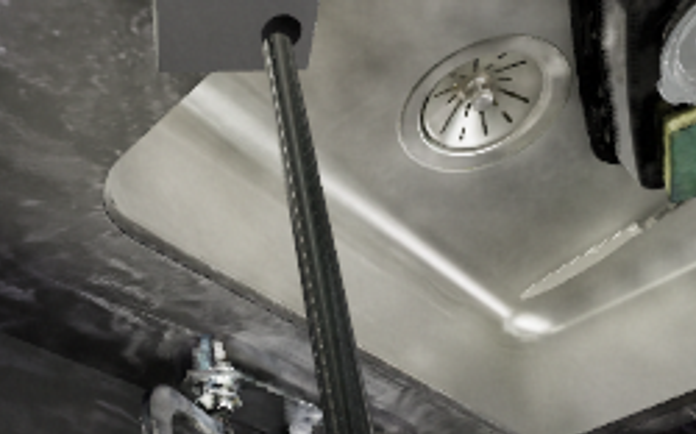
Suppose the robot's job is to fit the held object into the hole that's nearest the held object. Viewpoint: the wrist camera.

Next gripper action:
Swing the held object's tail end 15° farther from the camera, pivoting on its leading end. Move the held object 2.3 mm right and 2.2 mm closer to the camera. Then guide it straight in.

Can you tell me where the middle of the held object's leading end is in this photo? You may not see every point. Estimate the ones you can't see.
(277, 47)

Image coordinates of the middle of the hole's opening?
(281, 33)

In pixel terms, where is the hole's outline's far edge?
(284, 50)

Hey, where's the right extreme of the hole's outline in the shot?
(301, 28)

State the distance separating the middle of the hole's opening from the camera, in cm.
33.0 cm

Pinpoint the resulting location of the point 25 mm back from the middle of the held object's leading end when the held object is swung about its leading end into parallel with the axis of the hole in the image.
(286, 98)

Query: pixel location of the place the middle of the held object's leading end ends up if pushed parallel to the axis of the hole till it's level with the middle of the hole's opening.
(275, 40)
